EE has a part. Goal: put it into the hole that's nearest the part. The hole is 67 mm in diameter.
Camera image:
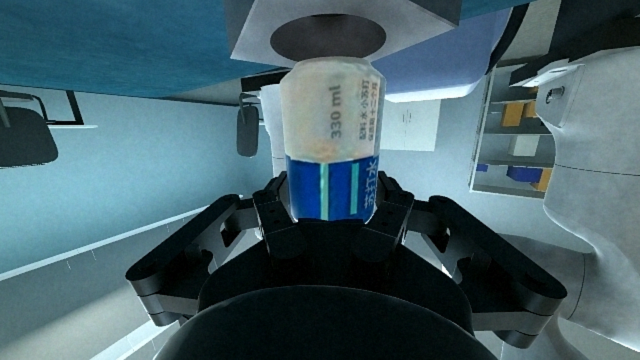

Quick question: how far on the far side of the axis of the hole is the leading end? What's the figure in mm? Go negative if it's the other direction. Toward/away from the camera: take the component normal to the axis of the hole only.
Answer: +1

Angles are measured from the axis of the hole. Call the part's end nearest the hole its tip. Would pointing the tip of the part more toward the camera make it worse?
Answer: Yes

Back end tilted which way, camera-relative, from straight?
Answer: Away from the camera.

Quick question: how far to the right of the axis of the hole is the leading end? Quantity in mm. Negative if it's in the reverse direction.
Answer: +3
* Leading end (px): (332, 65)
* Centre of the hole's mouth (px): (327, 46)
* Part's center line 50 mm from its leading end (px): (331, 146)
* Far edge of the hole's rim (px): (328, 64)
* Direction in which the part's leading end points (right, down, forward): [-0.02, -0.94, -0.35]
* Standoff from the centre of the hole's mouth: 10 mm
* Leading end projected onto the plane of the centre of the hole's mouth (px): (332, 46)
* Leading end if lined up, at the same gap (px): (327, 65)
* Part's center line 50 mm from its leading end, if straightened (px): (332, 147)
